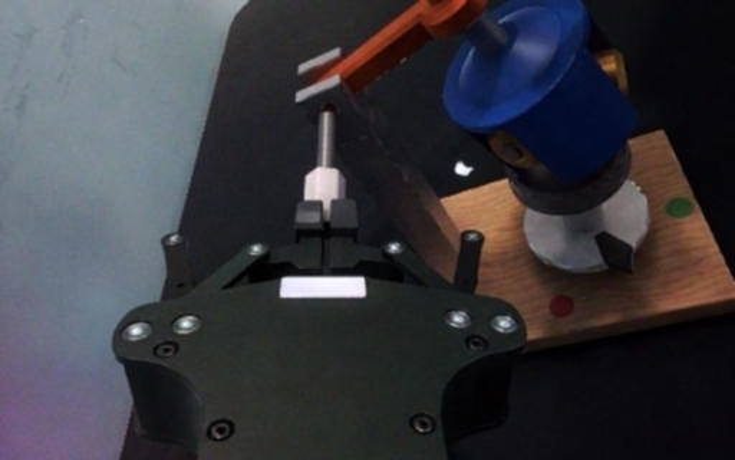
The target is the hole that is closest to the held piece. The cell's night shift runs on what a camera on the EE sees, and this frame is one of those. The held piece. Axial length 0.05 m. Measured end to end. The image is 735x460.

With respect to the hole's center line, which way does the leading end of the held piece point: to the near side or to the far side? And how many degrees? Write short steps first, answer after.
Leading end at [327, 115]
50 mm back along its center line: [323, 231]
If it were straight, that would be at [323, 222]
The difference has a component of 9.9 px to the far side
At about 1.75 px/mm, that's 9.9 / 1.75 = 5.7 mm
Its back end leans asin(5.7 / 50) = 7° that way, so its leading end points to the near side
Answer: 7° to the near side

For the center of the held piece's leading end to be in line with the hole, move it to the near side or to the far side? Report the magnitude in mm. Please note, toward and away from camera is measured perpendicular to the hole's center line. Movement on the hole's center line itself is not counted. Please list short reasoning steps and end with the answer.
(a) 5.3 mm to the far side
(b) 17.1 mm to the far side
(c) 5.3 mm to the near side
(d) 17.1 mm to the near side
Leading end at [327, 115], hole at [329, 110]
Gap along the axis ≈ 8.6 mm
Pushed straight in, it lands at [328, 99]
Its miss has a component of 10.3 px to the near side
Scale that way ≈ 1.94 px/mm
Offset = 10.3 / 1.94 = 5.3 mm
Answer: a

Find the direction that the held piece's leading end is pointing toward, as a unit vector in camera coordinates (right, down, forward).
[-0.01, -0.88, 0.48]

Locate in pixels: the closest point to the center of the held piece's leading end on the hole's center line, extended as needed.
[329, 125]
